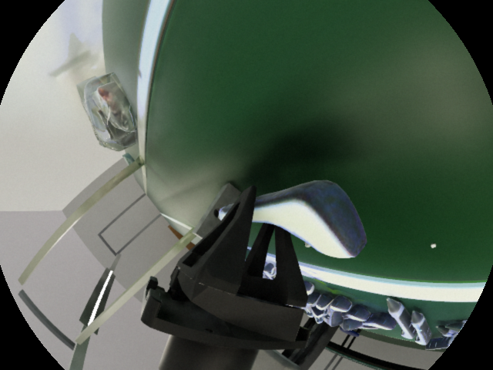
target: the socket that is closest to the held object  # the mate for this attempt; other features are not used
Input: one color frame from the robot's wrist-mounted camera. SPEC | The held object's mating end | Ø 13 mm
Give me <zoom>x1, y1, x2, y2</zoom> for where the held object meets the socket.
<zoom>160, 170, 260, 270</zoom>
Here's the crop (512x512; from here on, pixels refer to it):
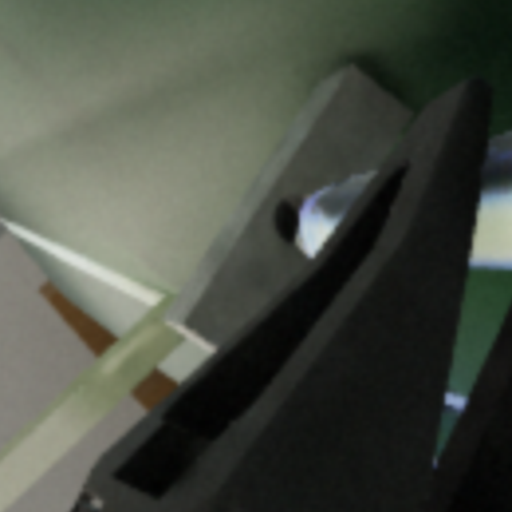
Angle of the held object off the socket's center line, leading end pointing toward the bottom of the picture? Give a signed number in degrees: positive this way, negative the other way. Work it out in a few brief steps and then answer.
Leading end at (301, 238)
50 mm back along its center line: (373, 228)
If it were straight, that would be at (381, 230)
The difference has a component of 3.0 px toward the top of the picture
At about 4.91 px/mm, that's 3.0 / 4.91 = 0.6 mm
Its rear end leans asin(0.6 / 50) = 1° that way, so its leading end points toward the bottom of the picture
So: 1
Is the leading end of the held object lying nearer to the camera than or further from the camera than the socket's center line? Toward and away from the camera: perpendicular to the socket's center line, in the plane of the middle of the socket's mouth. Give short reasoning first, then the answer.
Leading end at (301, 238), socket at (298, 218)
Gap along the axis ≈ 20.3 mm
Pushed straight in, it lands at (277, 240)
Its miss has a component of 23.7 px nearer to the camera
Scale that way ≈ 3.41 px/mm
Offset = 23.7 / 3.41 = 7.0 mm
So: Nearer
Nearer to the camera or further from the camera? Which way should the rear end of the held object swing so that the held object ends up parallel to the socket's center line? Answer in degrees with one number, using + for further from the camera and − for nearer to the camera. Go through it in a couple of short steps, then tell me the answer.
Leading end at (301, 238)
50 mm back along its center line: (373, 228)
If it were straight, that would be at (381, 230)
The difference has a component of 7.9 px nearer to the camera
At about 4.47 px/mm, that's 7.9 / 4.47 = 1.8 mm
Its rear end leans asin(1.8 / 50) = 2° that way, so its leading end points further from the camera
So: 2
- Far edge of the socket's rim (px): (322, 215)
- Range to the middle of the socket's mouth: 25.6 cm
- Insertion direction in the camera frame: [-0.47, 0.19, 0.86]
